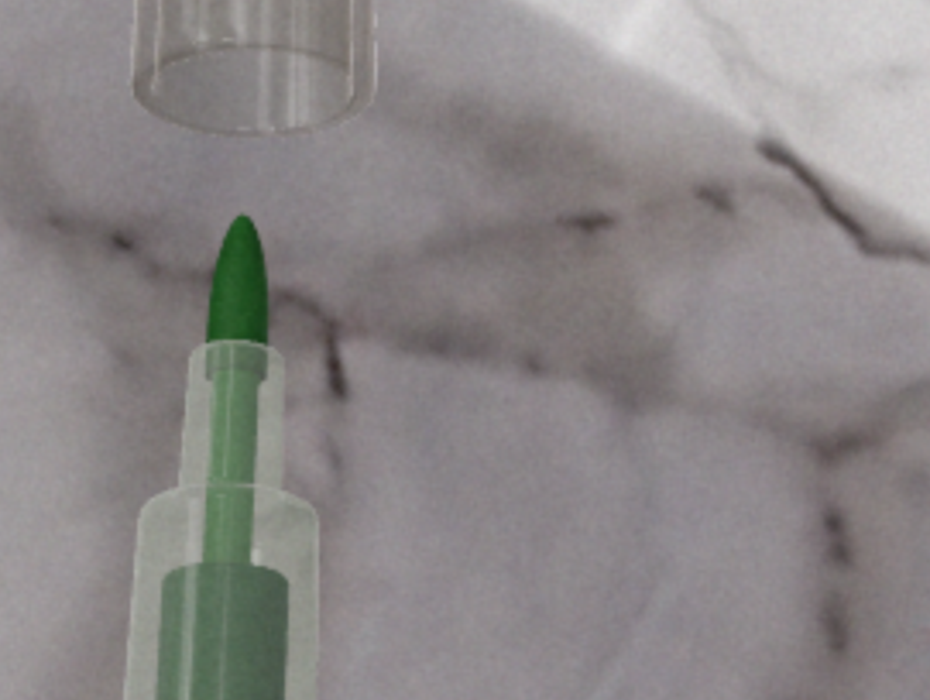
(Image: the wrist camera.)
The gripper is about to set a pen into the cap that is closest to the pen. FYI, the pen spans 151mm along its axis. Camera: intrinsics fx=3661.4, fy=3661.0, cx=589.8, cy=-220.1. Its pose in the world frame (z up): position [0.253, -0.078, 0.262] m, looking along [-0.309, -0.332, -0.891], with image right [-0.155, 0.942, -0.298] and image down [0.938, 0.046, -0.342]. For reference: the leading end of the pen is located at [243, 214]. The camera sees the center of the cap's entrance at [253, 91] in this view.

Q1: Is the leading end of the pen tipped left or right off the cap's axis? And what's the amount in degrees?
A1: 1 degree right
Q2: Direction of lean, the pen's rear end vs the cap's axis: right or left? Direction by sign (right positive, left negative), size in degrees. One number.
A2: -1
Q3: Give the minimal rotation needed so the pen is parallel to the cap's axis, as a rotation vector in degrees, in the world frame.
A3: [0, 1, 1]
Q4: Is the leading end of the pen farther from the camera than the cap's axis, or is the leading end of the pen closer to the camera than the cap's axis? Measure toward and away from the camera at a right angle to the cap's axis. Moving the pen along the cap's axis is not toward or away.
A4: farther
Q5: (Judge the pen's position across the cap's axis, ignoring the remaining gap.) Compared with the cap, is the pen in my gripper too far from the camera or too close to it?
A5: It's too far from the camera.
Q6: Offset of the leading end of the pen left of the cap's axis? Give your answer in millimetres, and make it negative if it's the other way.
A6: 0.3
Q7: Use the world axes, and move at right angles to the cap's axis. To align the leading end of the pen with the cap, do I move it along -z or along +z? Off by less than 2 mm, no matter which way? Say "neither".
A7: +z
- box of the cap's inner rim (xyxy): [154, 51, 352, 130]
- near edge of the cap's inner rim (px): [254, 51]
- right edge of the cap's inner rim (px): [353, 93]
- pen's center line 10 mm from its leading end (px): [232, 439]
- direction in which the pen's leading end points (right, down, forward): [0.00, -0.88, 0.48]
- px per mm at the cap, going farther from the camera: 9.3
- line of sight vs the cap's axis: 67 degrees
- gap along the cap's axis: 4.4 mm
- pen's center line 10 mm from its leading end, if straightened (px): [238, 439]
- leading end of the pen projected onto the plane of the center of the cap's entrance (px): [245, 120]
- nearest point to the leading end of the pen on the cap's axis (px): [251, 186]
